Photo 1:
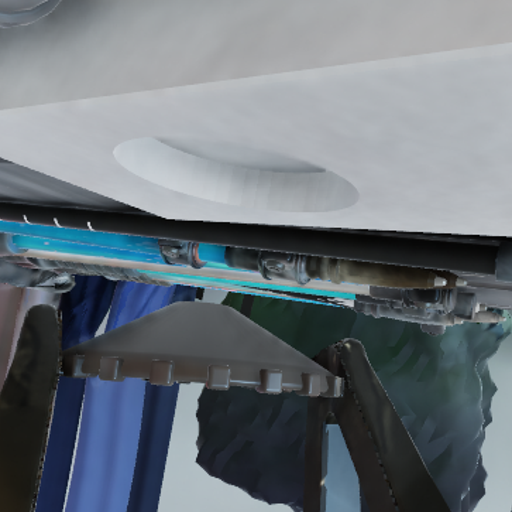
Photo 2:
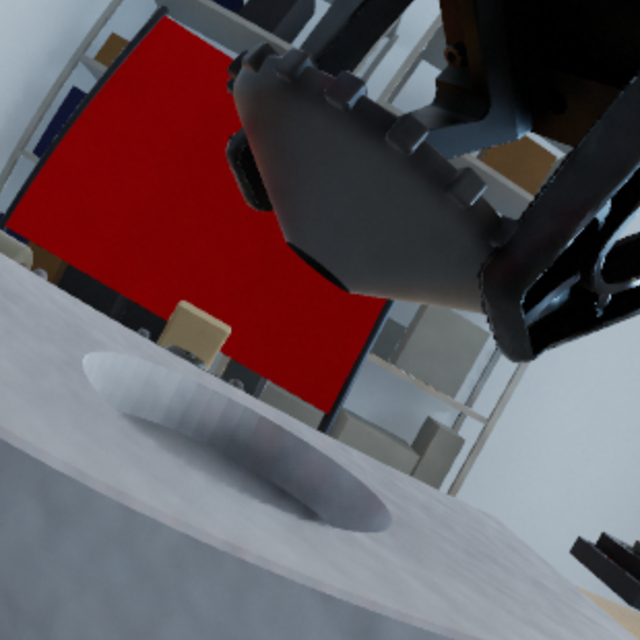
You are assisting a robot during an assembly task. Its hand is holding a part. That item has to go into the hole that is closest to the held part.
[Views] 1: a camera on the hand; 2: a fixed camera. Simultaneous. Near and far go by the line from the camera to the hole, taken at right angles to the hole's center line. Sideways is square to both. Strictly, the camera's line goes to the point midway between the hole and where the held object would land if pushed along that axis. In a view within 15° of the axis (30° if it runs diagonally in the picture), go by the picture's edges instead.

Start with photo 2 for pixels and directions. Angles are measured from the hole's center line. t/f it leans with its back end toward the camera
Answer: false
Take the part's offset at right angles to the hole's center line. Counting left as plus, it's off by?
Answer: 1.6 mm
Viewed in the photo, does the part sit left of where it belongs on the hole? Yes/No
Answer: Yes
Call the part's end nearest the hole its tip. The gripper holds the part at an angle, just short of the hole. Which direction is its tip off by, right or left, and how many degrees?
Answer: Left, 8 degrees
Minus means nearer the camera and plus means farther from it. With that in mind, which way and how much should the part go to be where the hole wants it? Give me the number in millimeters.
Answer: -1.1 mm
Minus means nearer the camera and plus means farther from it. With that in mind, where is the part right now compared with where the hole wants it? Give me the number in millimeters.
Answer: +1.1 mm
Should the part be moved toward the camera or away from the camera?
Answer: toward the camera
